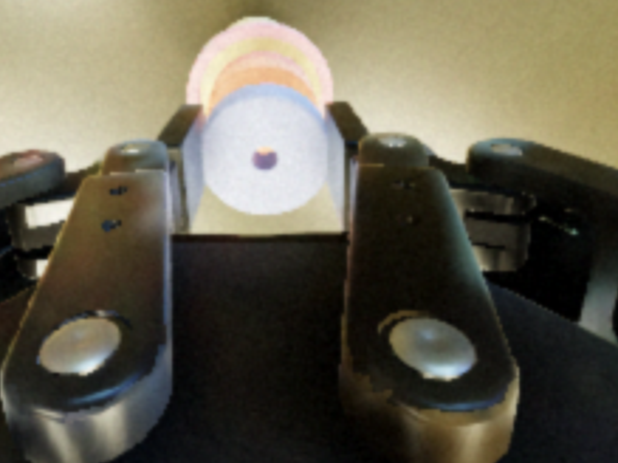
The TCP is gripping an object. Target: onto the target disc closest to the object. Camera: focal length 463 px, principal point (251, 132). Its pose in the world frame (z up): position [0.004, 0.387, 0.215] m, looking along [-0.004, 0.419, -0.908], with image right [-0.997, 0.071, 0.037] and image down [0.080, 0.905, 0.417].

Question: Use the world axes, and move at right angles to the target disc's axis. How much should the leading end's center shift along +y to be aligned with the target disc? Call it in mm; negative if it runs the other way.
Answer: 0.0
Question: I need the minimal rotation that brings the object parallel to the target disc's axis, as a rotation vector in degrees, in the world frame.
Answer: [-1, -3, 0]
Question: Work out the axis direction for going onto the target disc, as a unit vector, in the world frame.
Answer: [0.00, 0.00, -1.00]
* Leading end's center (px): (264, 142)
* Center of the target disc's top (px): (263, 121)
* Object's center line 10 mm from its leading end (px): (265, 157)
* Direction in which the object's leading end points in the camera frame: [0.02, -0.40, 0.91]
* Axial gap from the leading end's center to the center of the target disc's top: 15.6 mm
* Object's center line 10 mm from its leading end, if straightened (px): (267, 158)
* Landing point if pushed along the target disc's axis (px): (261, 121)
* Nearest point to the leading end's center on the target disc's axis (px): (266, 142)
